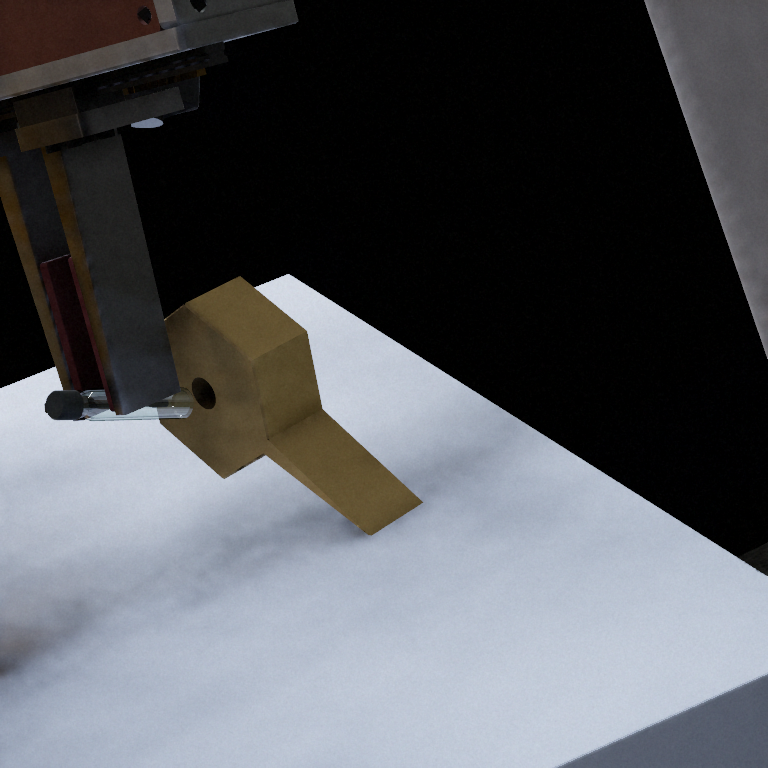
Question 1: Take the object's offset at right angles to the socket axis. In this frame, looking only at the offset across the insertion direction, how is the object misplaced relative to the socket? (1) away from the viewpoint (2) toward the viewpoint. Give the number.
2

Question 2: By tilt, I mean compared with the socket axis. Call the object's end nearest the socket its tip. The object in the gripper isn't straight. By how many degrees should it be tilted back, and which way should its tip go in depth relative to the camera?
14°, tip toward the camera

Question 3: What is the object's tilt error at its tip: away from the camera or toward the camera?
The tip is off by 14° away from the camera.

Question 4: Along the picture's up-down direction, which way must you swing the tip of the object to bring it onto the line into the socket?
Upward

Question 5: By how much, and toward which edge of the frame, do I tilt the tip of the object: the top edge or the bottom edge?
19° toward the top edge
